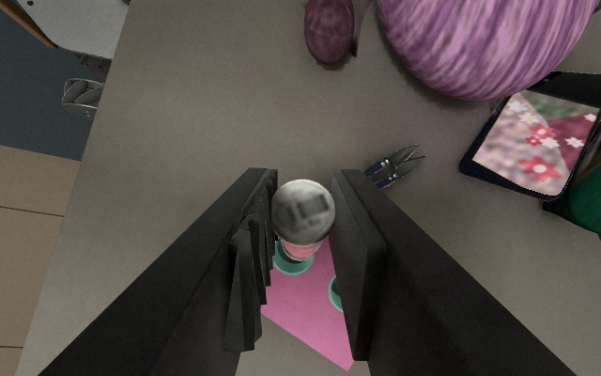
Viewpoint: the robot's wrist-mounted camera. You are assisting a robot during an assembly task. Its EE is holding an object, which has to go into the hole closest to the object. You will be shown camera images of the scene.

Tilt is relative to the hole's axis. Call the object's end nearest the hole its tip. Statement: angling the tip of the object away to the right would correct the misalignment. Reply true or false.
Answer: true
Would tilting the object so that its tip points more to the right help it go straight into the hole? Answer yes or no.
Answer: yes
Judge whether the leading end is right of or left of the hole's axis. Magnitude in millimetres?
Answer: Right, 5.1 mm
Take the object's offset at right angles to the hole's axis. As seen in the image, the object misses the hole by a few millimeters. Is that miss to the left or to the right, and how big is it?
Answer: To the right, 5.1 mm
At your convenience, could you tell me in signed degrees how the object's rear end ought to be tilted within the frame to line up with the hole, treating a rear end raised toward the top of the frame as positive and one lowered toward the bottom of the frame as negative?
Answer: -22°
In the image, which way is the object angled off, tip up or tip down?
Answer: Tip down
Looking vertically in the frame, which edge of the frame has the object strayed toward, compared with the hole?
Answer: The top edge
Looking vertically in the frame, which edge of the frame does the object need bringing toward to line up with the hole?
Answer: The bottom edge
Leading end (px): (301, 240)
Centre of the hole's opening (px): (292, 252)
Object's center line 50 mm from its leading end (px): (302, 216)
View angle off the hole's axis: 17°
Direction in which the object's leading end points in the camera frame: [-0.01, 0.37, 0.93]
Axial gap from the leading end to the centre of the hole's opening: 6.0 mm
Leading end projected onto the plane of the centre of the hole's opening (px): (301, 237)
